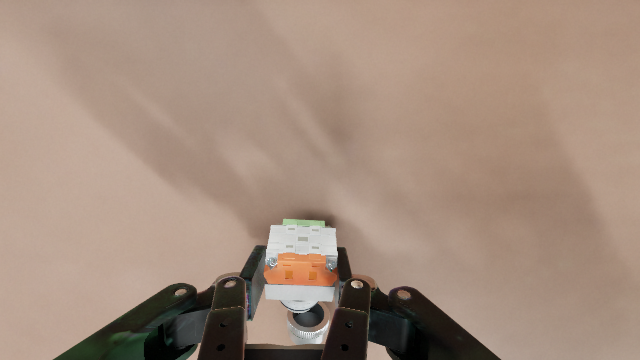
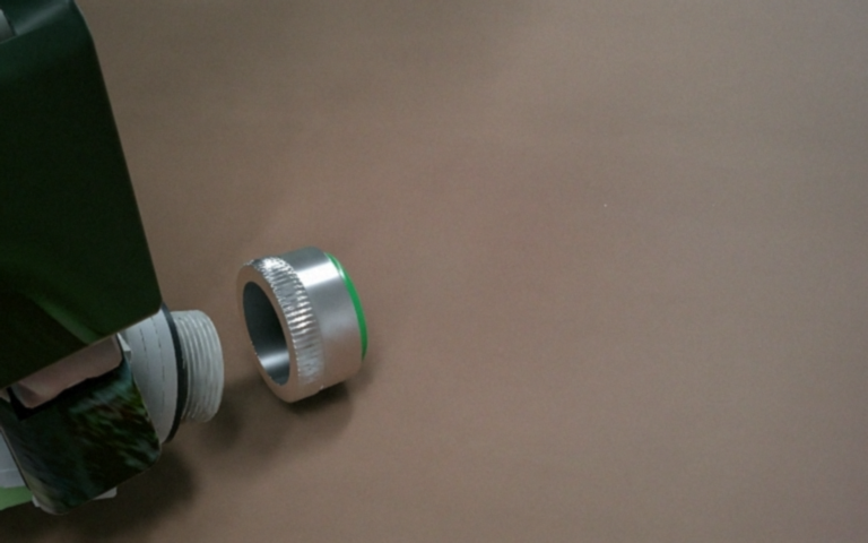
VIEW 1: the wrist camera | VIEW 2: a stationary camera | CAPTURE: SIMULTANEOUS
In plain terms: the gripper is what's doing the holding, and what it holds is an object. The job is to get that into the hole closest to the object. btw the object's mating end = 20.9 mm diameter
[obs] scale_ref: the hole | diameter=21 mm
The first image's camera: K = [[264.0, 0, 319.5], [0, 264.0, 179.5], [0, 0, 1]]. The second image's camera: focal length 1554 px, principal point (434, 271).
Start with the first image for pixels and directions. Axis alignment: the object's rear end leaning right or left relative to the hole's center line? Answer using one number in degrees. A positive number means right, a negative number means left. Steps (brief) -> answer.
Leading end at (299, 297)
50 mm back along its center line: (302, 245)
If it were straight, that would be at (302, 229)
The difference has a component of 1.7 px right
At about 1.83 px/mm, that's 1.7 / 1.83 = 0.9 mm
Its rear end leans asin(0.9 / 50) = 1° that way, so its leading end points left
Answer: 1

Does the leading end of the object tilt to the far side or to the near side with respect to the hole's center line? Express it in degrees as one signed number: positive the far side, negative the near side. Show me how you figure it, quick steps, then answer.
If it were straight, the object would be seen about 45° from end-on
It's seen about 30° from end-on
Its rear end leans 45 - 30 = 15° to the near side, so its leading end points to the far side
Answer: 15

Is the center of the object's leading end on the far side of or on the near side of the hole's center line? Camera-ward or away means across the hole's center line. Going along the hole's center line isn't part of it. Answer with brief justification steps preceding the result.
The first image: leading end at (299, 297), hole at (308, 313)
The second image: leading end at (202, 365), hole at (265, 333)
Let g be the gap along the axis, d the offset away from the first image's camera, and s the offset to the right in the first image
s ≈ -6.6 mm
In the first image it looks 8.9 mm out along the axis: 0.67 g + 0.74 d + 0.02 s = 8.9
In the second image it looks 13.1 mm out along the axis: 0.95 g + 0.17 d + 0.25 s = 13.1
Solving: g = 15.9 mm, d = -2.2 mm
Answer: near side

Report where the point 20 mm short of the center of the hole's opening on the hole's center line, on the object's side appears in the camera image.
(309, 289)

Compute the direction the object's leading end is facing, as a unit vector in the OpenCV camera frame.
[-0.08, 0.81, 0.59]

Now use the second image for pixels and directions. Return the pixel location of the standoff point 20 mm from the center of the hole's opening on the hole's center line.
(170, 365)

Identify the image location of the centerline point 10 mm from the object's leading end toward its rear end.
(151, 370)

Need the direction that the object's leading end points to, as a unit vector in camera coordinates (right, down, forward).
[0.86, -0.05, 0.51]

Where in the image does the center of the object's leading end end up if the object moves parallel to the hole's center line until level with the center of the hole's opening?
(279, 339)

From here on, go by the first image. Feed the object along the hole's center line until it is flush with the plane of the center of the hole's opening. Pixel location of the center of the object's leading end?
(298, 315)
